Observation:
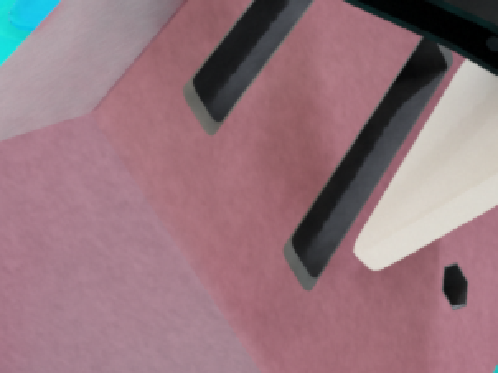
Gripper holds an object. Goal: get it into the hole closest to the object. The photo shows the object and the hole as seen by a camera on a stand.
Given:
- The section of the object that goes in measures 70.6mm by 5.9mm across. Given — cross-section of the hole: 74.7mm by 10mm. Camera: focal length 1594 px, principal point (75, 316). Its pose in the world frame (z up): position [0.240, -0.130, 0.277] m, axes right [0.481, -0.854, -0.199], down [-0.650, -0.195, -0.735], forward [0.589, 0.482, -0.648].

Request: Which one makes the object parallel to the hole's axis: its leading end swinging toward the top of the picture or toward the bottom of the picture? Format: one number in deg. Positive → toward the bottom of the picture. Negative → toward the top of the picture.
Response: -15
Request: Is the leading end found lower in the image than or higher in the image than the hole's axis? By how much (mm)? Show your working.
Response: Leading end at (416, 162), hole at (375, 147)
Gap along the axis ≈ 8.5 mm
Pushed straight in, it lands at (381, 170)
Its miss has a component of 23.4 px toward the bottom of the picture
Scale that way ≈ 4.91 px/mm
Offset = 23.4 / 4.91 = 4.8 mm
Answer: Lower, 4.8 mm
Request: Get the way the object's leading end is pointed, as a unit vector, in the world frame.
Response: [0.01, 0.74, -0.67]
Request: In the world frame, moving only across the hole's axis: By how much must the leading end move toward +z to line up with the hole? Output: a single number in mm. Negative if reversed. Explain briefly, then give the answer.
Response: Move toward the bottom of the picture ≈ -4.8 mm, along [-0.49, -0.36, -0.79]
Move further from the camera ≈ -0.4 mm, along [0.87, -0.20, -0.45]
z: -4.8 × -0.79 + -0.4 × -0.45 = 4.0 mm
Answer: 4.0
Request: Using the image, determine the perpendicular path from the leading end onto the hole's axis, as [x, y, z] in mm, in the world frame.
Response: [2.0, 1.8, 3.9]
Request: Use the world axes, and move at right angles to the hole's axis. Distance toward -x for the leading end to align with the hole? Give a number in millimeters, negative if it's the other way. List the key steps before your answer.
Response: Move toward the bottom of the picture ≈ -4.8 mm, along [-0.49, -0.36, -0.79]
Move further from the camera ≈ -0.4 mm, along [0.87, -0.20, -0.45]
x: -4.8 × -0.49 + -0.4 × 0.87 = 2.0 mm
Answer: -2.0
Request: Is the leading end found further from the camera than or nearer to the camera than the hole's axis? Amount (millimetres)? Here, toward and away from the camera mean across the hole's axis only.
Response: Further, 0.4 mm
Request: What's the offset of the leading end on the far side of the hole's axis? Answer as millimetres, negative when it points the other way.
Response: 0.4
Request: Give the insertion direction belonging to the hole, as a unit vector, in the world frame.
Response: [0.00, 0.91, -0.41]
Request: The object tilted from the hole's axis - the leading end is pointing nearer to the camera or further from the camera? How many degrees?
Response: Further, 9°
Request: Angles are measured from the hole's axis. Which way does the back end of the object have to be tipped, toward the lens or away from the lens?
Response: Away from the lens
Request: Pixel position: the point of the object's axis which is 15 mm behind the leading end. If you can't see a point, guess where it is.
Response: (468, 129)
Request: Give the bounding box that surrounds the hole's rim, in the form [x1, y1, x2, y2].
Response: [289, 28, 449, 282]
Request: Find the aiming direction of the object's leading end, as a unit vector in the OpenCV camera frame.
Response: [-0.50, 0.35, 0.80]
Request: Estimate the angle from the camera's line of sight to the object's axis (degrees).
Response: 50°
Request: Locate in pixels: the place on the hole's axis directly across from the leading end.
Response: (410, 139)
